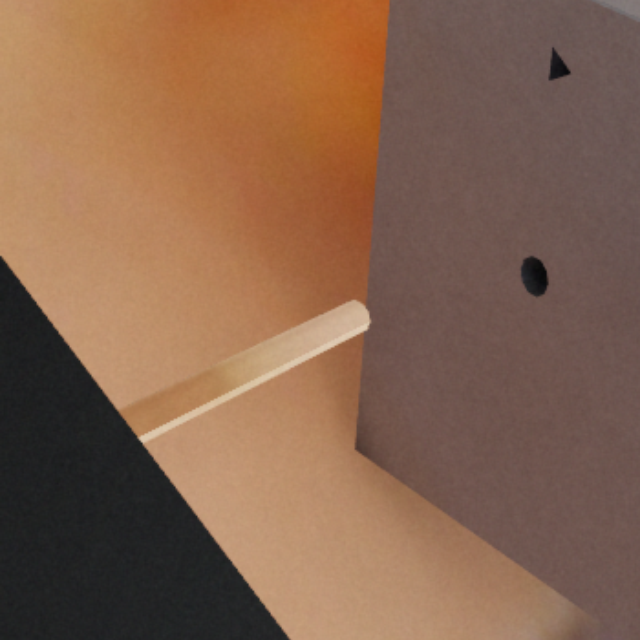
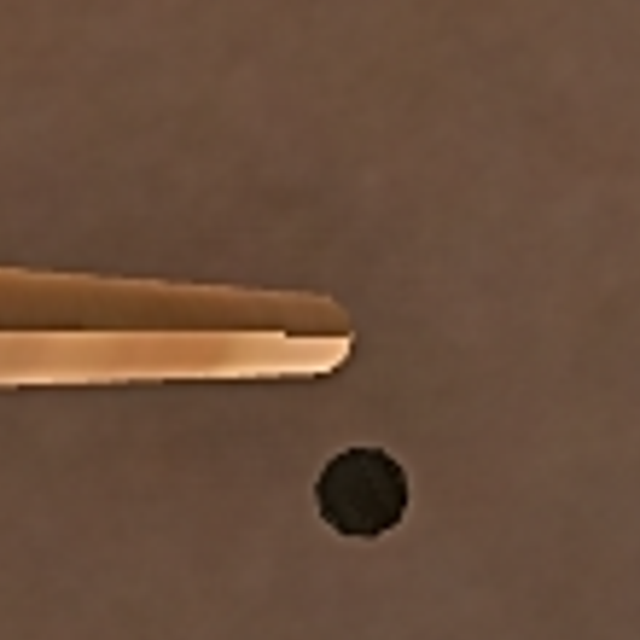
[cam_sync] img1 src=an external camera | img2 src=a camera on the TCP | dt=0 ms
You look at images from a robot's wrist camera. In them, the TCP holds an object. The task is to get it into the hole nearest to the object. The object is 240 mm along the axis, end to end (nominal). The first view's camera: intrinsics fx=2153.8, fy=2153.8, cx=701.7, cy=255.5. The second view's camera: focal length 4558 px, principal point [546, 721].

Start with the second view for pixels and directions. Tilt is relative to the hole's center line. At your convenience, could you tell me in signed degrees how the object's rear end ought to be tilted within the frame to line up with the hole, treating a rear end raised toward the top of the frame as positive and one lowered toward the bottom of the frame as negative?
+13.3°
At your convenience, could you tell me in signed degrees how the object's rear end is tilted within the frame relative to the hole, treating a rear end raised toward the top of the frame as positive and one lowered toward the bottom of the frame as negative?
-13.3°
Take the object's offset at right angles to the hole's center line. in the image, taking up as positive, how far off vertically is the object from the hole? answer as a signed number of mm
+2.9 mm
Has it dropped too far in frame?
No
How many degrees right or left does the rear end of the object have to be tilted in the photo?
6.1° right.
